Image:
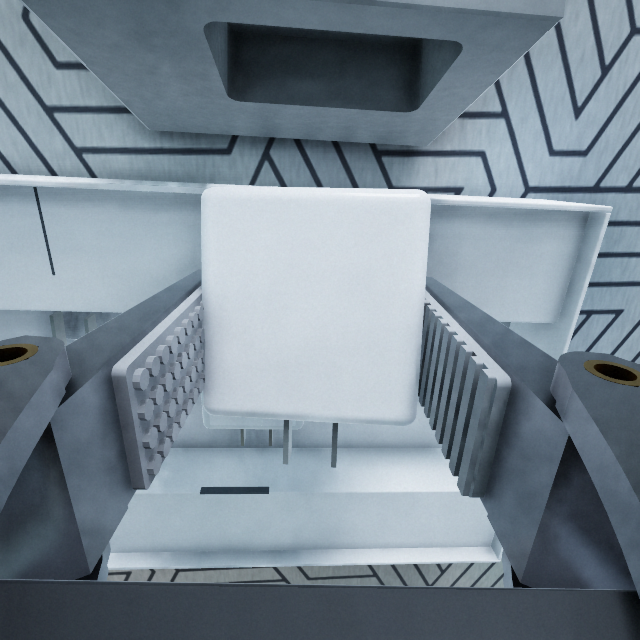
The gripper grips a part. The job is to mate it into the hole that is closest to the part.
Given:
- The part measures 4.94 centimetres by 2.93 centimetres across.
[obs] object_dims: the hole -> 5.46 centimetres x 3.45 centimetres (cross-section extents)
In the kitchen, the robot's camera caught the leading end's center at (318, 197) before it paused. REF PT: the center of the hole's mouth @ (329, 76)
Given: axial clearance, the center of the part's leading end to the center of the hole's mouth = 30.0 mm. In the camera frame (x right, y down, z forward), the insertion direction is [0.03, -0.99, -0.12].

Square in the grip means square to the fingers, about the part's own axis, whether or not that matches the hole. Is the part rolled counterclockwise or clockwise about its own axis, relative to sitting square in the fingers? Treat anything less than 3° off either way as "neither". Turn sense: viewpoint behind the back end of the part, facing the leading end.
Counterclockwise
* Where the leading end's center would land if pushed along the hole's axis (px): (322, 65)
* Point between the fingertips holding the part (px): (314, 313)
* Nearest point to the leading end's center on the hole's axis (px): (325, 201)
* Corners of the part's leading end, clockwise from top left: (199, 182), (431, 186), (408, 209), (238, 205)

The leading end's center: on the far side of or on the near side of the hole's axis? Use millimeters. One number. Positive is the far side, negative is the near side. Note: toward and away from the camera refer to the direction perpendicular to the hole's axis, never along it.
-4.5

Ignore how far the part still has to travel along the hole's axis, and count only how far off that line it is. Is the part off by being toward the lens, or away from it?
Toward the lens, 4.5 mm.

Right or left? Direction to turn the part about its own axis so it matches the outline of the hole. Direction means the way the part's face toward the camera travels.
Right
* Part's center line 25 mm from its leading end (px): (315, 299)

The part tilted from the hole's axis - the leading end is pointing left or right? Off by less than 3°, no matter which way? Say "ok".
ok

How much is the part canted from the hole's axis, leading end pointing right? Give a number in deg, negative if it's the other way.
0
